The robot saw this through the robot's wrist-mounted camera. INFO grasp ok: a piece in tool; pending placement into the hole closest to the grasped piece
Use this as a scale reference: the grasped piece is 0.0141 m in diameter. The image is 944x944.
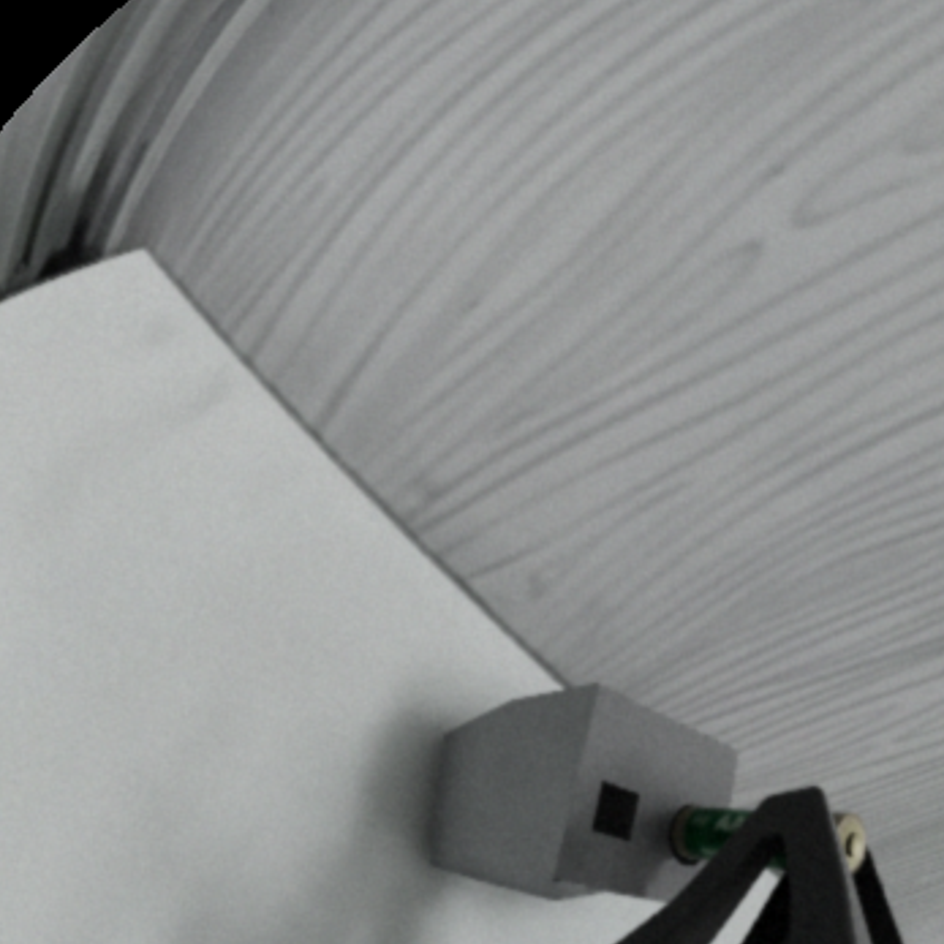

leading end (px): (690, 832)
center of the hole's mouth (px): (691, 834)
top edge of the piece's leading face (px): (692, 806)
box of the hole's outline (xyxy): [668, 803, 712, 866]
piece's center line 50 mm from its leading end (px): (855, 845)
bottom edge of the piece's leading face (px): (687, 858)
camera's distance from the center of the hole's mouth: 16.4 cm
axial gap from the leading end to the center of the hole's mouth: 5 mm
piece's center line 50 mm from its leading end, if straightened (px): (859, 839)
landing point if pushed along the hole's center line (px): (677, 831)
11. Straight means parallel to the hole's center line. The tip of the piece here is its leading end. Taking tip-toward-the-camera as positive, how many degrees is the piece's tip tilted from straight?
-2 degrees
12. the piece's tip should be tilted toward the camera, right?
yes
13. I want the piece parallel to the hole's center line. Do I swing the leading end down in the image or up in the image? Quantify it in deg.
down, 1°
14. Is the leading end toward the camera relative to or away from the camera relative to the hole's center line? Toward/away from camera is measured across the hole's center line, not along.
toward
